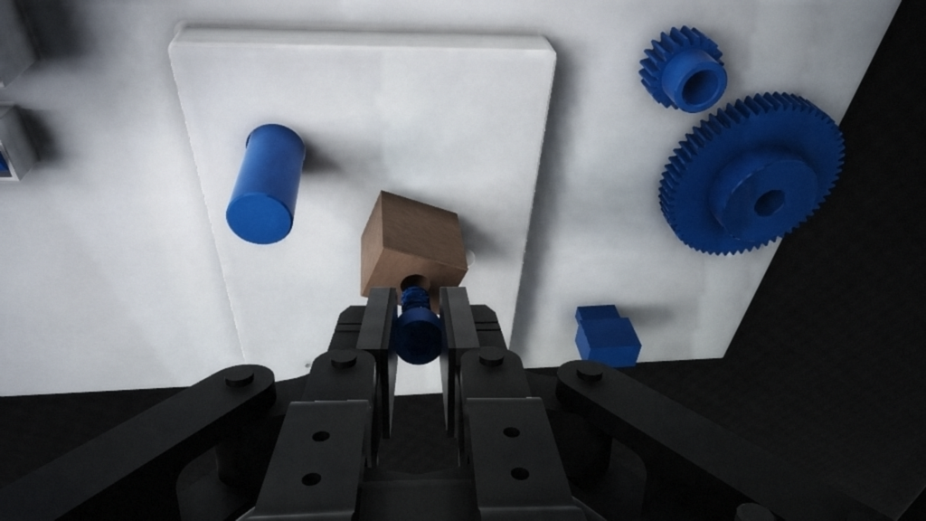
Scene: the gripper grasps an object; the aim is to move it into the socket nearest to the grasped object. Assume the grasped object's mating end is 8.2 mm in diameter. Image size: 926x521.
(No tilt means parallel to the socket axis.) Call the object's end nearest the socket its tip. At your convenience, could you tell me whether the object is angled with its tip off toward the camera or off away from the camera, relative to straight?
Away

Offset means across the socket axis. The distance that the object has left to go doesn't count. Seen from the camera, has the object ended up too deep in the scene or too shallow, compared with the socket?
Too deep
